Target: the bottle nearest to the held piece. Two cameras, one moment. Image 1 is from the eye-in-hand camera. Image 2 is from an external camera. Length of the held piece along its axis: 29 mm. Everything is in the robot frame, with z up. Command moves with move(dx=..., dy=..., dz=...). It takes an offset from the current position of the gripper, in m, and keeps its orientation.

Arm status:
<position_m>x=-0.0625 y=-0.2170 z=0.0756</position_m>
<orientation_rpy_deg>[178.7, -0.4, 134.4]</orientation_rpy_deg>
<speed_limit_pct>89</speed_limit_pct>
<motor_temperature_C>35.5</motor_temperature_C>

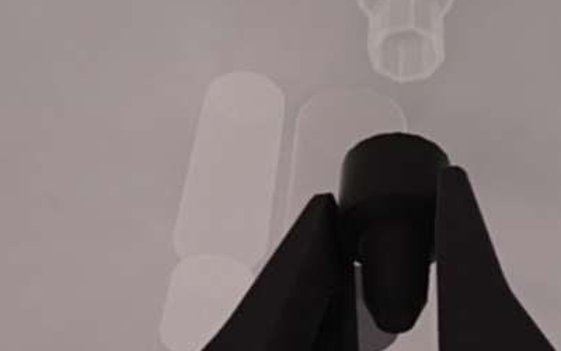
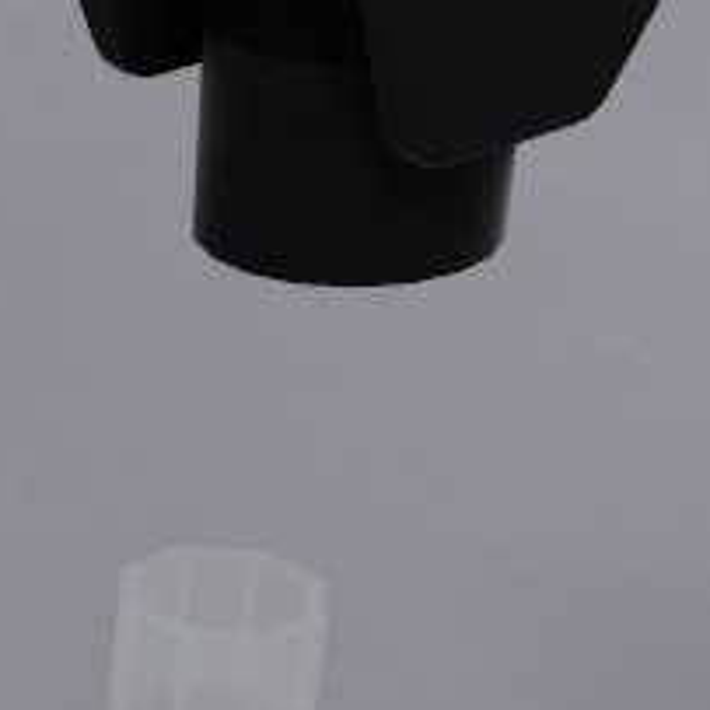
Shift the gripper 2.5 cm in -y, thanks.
move(dx=0.0000, dy=-0.0250, dz=0.0000)
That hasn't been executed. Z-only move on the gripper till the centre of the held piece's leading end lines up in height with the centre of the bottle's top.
move(dx=0.0000, dy=0.0000, dz=-0.0244)
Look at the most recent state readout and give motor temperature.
35.5 C
